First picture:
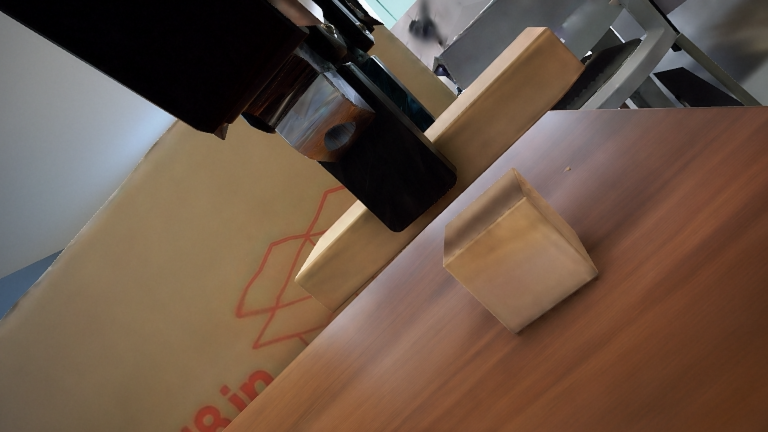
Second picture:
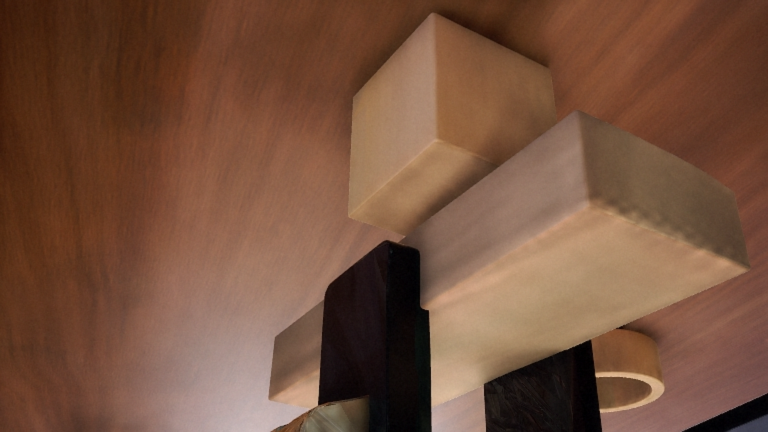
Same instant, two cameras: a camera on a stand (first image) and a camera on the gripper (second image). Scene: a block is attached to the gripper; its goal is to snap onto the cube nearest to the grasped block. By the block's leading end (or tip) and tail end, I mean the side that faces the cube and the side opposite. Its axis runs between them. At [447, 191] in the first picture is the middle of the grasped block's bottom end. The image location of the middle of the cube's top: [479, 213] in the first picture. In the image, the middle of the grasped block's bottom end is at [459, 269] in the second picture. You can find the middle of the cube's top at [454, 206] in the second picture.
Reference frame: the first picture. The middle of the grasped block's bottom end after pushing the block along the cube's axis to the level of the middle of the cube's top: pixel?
[475, 219]
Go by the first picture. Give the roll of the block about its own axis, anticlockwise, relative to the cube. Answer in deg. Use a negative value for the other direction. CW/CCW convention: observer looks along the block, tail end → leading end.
1
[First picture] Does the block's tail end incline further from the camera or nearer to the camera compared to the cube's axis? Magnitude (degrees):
0 degrees
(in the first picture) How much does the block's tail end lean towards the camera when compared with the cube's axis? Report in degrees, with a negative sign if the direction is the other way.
0
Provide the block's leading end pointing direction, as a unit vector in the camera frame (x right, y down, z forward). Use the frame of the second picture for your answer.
[0.03, -0.86, 0.51]
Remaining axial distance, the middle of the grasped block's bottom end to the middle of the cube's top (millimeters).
11.4 mm
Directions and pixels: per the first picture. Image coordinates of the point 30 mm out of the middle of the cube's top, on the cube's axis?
[404, 138]
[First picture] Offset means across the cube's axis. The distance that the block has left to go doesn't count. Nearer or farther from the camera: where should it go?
farther
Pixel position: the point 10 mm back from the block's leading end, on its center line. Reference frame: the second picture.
[461, 322]
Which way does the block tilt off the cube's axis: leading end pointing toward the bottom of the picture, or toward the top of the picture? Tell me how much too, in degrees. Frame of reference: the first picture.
1 degree up
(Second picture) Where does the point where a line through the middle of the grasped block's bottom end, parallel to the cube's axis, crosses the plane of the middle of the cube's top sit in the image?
[457, 213]
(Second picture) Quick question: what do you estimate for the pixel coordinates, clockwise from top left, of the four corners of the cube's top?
[343, 218], [436, 138], [570, 193], [468, 260]
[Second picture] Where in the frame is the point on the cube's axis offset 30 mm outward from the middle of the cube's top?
[459, 365]
